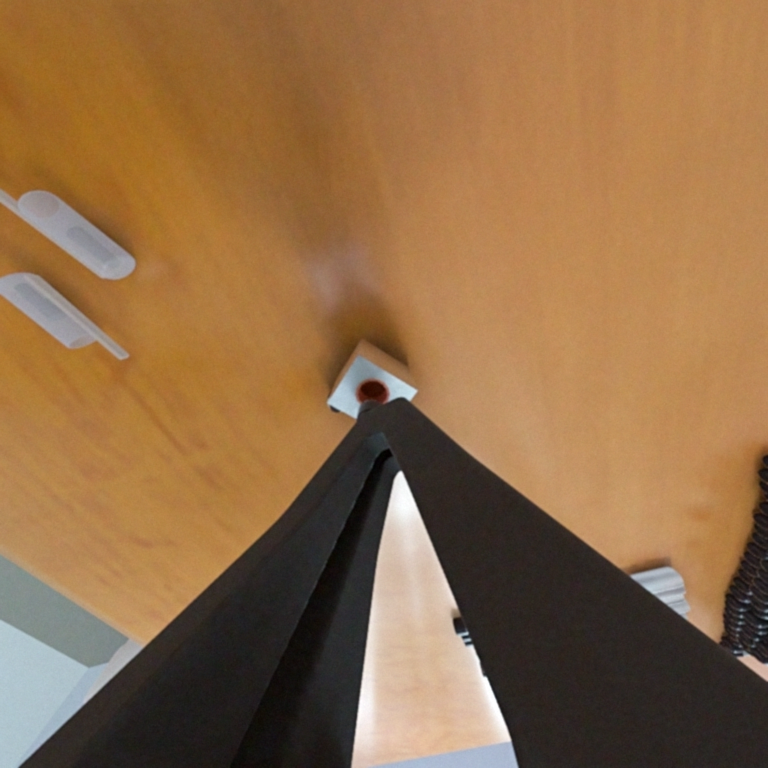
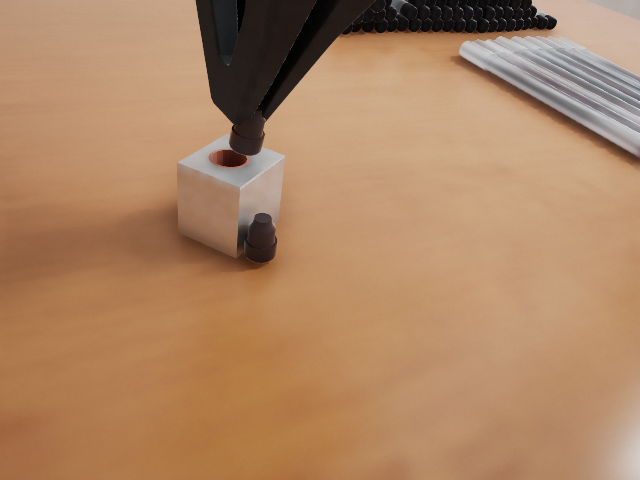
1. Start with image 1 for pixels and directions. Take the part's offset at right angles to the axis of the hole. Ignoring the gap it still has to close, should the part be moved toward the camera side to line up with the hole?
Yes
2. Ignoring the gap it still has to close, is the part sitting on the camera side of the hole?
No
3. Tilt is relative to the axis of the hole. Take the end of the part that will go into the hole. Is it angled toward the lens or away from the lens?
Toward the lens
